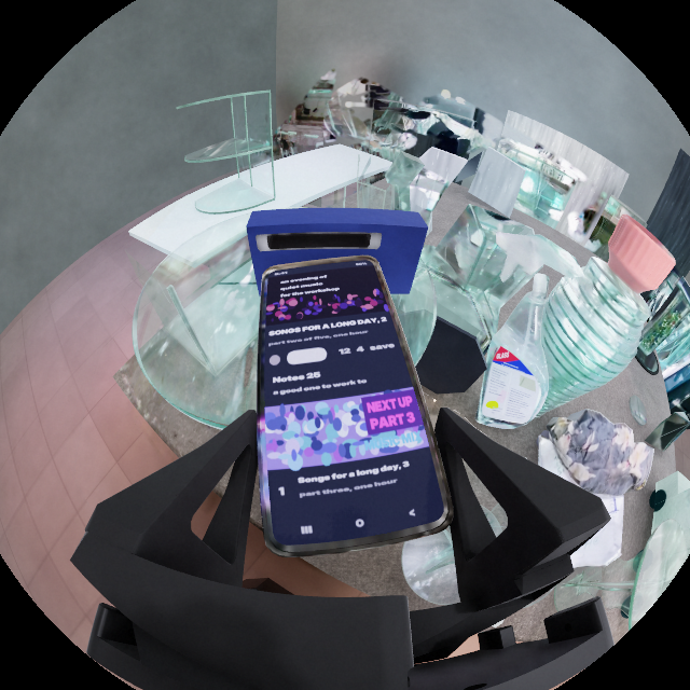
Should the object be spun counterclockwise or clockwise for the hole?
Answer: Clockwise

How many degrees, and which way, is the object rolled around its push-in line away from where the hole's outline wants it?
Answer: 4° counterclockwise.

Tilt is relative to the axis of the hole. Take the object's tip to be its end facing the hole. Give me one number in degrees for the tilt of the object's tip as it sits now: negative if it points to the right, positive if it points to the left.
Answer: +3°

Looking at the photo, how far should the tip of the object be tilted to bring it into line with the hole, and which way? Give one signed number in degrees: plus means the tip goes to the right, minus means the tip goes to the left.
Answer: 3°

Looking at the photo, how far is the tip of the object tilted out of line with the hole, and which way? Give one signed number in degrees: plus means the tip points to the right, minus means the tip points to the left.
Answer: -3°

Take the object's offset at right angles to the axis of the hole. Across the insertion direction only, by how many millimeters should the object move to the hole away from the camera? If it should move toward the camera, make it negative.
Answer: -2.5 mm

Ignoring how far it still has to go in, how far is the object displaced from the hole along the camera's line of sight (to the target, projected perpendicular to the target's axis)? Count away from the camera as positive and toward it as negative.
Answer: +2.5 mm

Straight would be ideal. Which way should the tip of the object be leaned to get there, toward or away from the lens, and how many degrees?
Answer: Away from the lens, 2°
